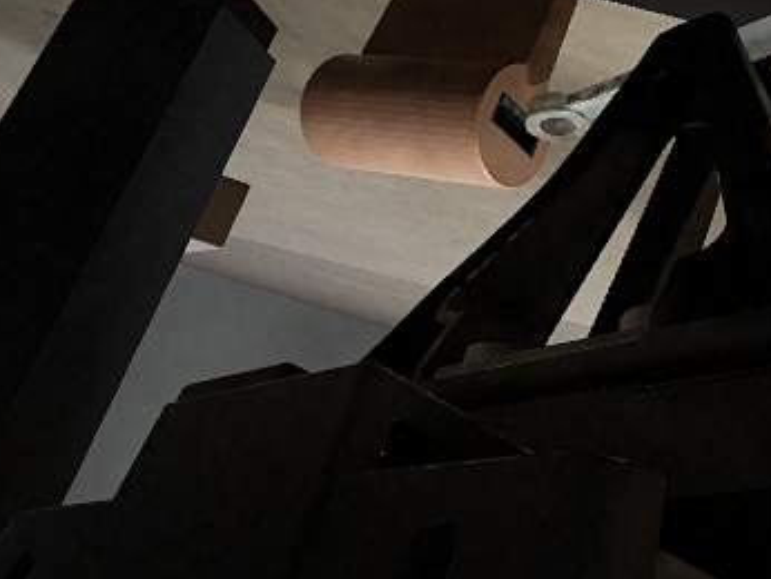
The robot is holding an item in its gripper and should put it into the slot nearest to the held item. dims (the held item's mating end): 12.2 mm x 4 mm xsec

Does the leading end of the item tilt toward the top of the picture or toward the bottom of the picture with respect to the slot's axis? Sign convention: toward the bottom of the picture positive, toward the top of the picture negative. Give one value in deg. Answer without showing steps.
20

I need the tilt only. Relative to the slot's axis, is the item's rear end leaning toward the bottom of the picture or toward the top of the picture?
up

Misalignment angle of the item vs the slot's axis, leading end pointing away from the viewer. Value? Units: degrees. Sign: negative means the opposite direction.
6

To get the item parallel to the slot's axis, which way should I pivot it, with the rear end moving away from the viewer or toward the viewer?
away

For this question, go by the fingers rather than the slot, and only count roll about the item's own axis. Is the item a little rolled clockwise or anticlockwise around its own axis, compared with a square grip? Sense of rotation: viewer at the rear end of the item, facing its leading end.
anticlockwise

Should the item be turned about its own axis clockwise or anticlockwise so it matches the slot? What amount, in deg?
clockwise, 4°

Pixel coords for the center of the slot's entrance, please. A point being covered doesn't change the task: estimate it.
[517, 125]

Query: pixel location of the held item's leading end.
[534, 126]

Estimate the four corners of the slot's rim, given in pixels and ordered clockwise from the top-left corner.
[505, 95], [539, 130], [530, 154], [494, 120]

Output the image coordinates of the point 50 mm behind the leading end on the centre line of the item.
[758, 42]

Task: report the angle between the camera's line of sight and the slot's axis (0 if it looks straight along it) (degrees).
53°

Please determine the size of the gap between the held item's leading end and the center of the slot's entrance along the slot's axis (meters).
0.0040 m

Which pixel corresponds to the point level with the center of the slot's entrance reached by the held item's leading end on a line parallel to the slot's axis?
[517, 125]
